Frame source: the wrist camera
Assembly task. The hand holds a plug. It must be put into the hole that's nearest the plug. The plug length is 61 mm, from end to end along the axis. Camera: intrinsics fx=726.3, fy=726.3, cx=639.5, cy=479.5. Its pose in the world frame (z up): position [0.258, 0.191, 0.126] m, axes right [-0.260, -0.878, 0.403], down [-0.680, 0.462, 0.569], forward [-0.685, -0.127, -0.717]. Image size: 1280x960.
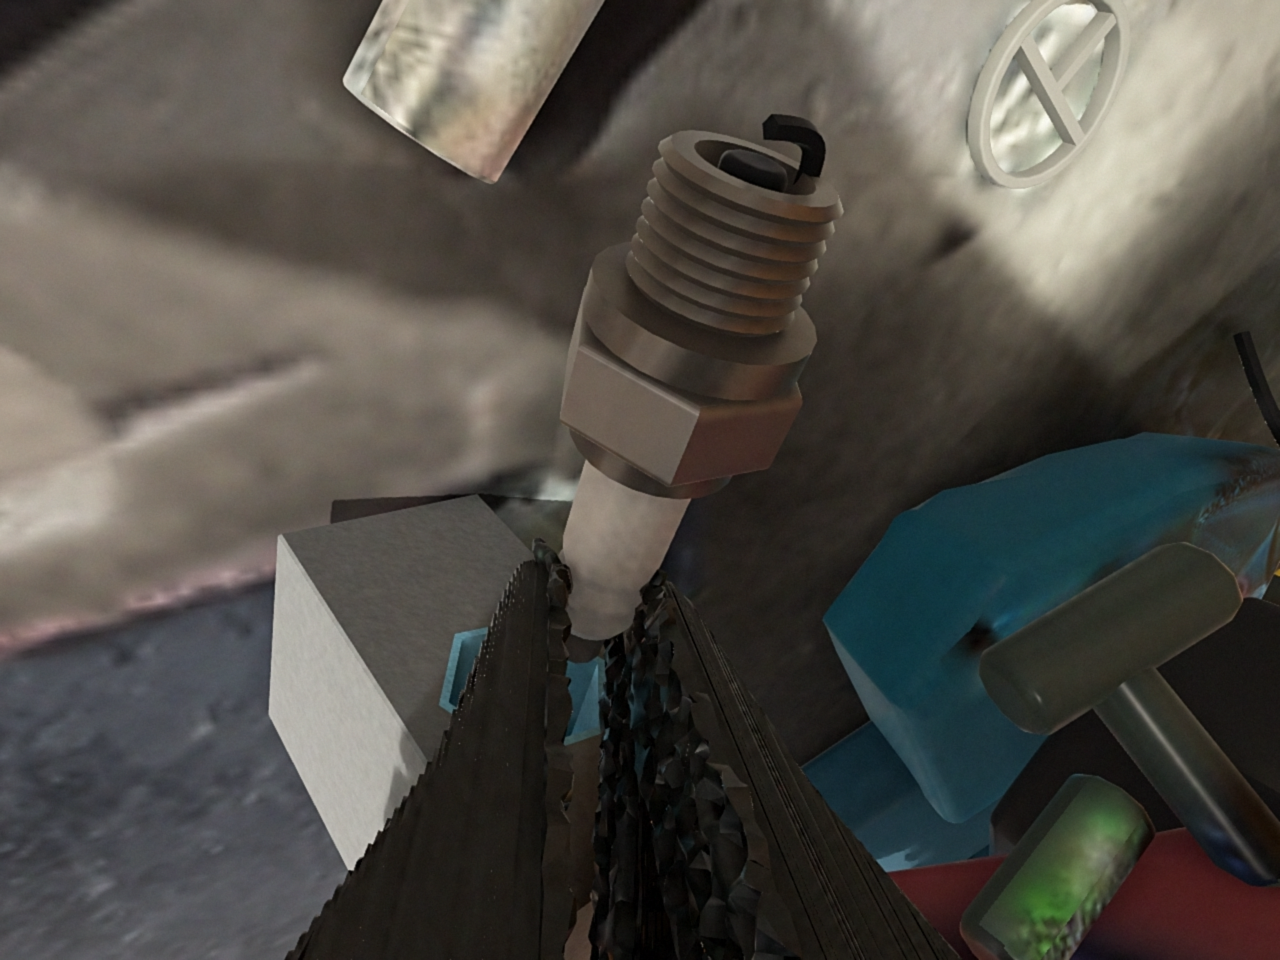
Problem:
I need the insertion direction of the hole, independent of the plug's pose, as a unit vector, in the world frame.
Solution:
[-0.82, 0.57, 0.00]
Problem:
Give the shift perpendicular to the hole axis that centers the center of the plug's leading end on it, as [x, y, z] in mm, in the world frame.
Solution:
[-2.2, -3.2, -15.1]
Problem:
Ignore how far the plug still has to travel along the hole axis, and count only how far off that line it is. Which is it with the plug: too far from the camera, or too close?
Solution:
Too close to the camera, 14.8 mm.
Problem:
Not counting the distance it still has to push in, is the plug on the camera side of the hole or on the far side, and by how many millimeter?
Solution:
On the camera side, 14.8 mm.
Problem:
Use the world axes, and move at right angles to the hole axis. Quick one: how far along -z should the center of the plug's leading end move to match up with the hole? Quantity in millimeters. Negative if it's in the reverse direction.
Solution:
15.1
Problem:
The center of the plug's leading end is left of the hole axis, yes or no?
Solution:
no
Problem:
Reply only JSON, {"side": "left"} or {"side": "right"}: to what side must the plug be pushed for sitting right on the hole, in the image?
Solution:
{"side": "left"}
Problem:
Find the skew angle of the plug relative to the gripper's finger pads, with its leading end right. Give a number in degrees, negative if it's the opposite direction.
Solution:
0
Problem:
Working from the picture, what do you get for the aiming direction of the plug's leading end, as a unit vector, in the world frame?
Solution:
[-0.85, 0.50, -0.14]
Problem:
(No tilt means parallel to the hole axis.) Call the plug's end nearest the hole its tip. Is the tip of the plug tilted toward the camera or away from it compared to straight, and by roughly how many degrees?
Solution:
Away from the camera, 9°
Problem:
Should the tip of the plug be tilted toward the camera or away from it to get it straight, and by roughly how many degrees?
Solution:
Toward the camera, 9°
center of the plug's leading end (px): [576, 645]
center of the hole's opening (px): [528, 681]
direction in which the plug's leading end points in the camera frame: [-0.28, 0.73, 0.62]
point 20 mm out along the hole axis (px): [558, 582]
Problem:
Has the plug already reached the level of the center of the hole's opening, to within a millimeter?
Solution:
no
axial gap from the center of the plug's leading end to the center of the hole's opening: 23.8 mm
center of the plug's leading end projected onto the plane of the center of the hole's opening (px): [533, 770]
